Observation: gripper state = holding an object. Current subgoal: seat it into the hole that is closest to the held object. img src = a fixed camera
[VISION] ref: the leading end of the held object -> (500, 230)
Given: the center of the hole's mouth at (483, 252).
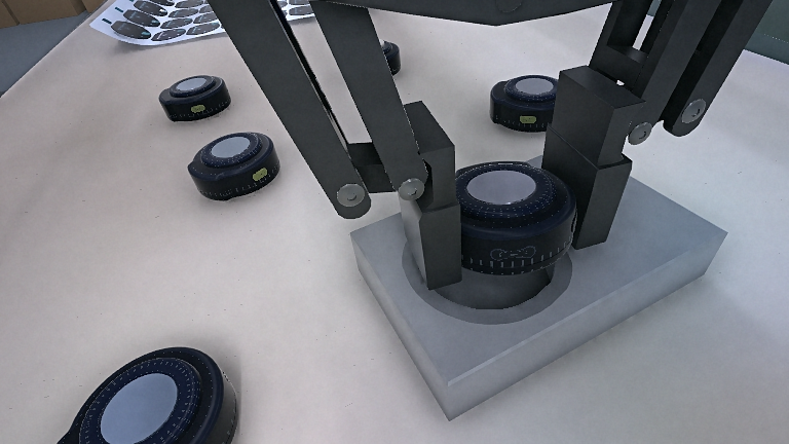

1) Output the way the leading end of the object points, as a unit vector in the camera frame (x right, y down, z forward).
[0.15, 0.83, 0.54]
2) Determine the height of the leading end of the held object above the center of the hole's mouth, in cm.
0.5 cm
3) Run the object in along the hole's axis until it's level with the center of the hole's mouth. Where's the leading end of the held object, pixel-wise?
(499, 246)
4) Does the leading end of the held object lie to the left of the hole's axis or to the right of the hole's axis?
right
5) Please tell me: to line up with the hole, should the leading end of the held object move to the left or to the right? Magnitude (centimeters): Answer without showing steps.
left, 0.4 cm
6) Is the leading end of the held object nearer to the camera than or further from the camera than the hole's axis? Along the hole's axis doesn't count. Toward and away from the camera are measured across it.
further
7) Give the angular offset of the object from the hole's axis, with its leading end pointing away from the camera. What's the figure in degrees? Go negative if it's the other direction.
-7
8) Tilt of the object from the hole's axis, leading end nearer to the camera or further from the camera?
nearer
